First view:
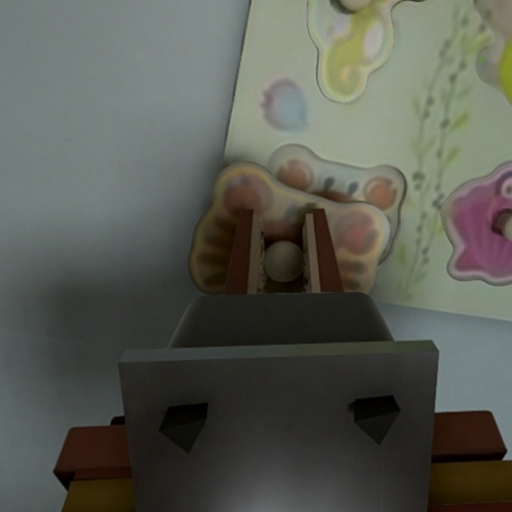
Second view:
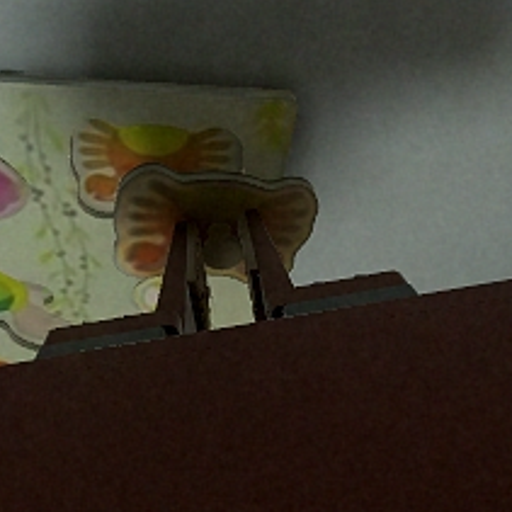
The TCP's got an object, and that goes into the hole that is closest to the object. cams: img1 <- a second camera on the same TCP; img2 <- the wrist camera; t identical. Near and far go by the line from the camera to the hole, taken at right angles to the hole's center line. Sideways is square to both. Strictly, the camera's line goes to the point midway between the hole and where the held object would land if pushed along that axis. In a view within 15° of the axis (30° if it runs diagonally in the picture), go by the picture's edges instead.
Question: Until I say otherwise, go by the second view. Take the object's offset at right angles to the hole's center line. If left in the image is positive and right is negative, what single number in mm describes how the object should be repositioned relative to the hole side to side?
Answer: +19 mm

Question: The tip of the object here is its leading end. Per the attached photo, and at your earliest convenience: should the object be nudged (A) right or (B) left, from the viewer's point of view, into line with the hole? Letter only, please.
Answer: B

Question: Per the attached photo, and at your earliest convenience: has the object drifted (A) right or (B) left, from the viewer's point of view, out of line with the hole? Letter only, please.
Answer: A

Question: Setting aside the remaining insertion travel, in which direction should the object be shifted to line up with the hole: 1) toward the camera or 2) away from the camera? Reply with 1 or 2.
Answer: 2

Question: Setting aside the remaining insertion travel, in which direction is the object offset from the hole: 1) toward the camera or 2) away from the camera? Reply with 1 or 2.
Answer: 1

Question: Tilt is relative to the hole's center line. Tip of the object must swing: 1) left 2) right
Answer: 2

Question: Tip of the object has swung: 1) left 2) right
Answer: 1

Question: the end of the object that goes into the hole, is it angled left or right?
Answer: left

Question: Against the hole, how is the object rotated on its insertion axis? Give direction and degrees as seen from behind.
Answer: Clockwise 6°
